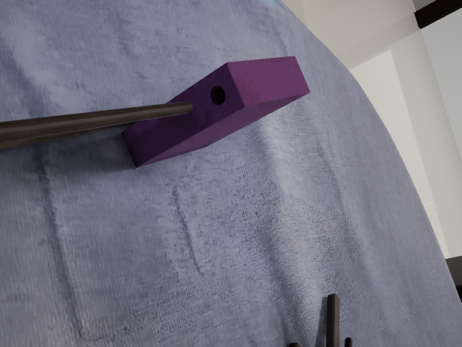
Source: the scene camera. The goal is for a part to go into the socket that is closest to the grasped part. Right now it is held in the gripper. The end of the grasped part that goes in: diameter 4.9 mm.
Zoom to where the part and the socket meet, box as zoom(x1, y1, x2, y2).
zoom(110, 30, 250, 170)
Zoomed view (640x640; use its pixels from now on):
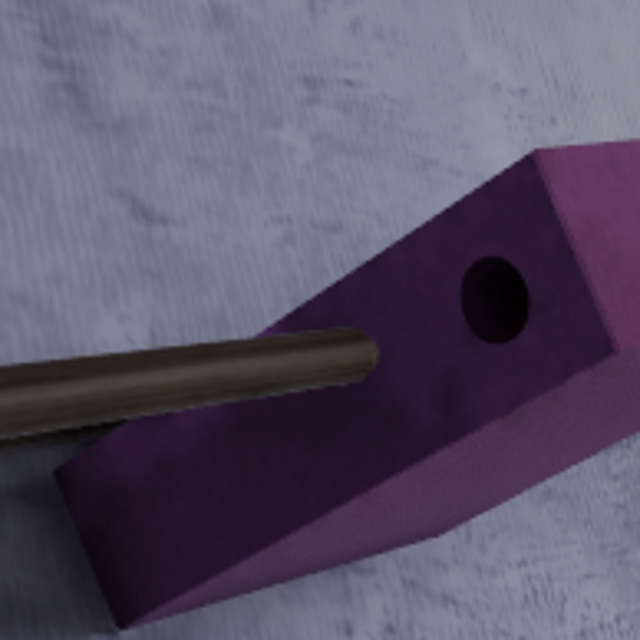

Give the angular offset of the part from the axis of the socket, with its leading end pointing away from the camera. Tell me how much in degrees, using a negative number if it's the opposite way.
+3.8

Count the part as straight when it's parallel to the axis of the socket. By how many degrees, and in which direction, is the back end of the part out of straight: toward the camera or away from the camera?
3.8°, toward the camera

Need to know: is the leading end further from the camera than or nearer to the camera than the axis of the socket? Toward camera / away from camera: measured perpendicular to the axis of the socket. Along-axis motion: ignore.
Further

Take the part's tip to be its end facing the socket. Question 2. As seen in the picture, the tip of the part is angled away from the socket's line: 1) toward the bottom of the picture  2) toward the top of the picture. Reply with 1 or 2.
1

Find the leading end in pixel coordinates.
[362, 353]

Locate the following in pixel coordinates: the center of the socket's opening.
[494, 300]

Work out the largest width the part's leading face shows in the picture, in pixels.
55

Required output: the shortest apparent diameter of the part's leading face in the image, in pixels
42

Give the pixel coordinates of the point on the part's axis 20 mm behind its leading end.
[198, 375]

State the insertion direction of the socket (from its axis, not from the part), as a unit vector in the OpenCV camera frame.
[0.60, -0.23, 0.76]

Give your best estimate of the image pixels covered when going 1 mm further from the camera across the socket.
9.0

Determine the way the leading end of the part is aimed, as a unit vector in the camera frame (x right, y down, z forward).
[0.56, -0.20, 0.81]

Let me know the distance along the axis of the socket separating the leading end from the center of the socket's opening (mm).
11

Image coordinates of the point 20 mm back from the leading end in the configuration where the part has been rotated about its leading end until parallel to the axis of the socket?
[188, 386]

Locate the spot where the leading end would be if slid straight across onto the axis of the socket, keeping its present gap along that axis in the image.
[410, 315]

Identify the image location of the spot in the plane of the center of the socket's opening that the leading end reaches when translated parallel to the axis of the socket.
[447, 337]
